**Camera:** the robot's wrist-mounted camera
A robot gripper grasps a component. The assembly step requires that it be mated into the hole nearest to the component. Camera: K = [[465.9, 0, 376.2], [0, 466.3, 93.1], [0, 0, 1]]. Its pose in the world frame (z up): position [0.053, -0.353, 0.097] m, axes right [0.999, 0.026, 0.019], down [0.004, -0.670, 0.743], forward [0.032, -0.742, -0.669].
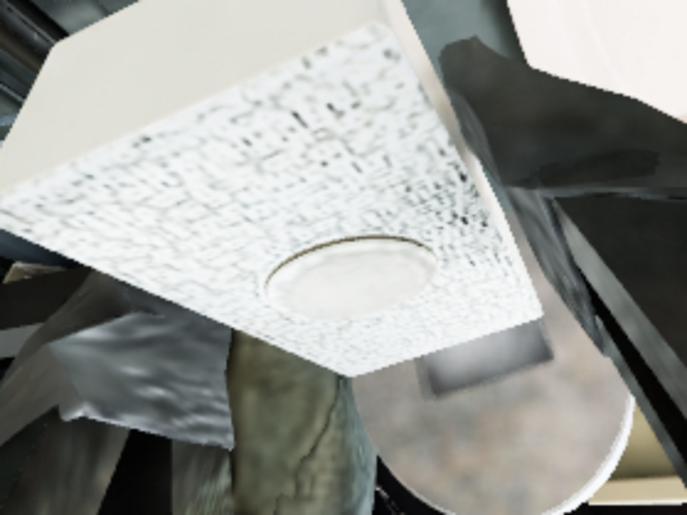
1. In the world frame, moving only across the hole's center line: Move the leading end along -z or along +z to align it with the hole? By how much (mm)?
-z, 8.1 mm

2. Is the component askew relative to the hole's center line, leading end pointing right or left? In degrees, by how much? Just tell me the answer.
Left, 1°

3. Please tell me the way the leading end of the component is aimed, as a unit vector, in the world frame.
[0.41, -0.91, -0.01]

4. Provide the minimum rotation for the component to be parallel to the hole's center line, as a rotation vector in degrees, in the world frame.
[0, 0, 1]

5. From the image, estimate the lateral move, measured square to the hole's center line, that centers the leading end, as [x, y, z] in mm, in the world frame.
[-6.6, -3.1, -8.1]

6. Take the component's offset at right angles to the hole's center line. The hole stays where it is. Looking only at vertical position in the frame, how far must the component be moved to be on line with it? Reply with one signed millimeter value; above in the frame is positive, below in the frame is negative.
+7.9 mm

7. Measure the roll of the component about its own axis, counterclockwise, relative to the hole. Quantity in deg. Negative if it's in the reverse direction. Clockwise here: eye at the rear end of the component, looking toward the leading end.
-1
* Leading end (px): (429, 290)
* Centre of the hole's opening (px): (473, 336)
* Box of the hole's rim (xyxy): [404, 274, 555, 402]
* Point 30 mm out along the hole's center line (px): (443, 306)
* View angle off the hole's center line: 19°
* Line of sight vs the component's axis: 24°
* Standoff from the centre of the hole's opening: 65.4 mm
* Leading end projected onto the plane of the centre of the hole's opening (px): (503, 363)
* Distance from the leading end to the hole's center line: 10.9 mm
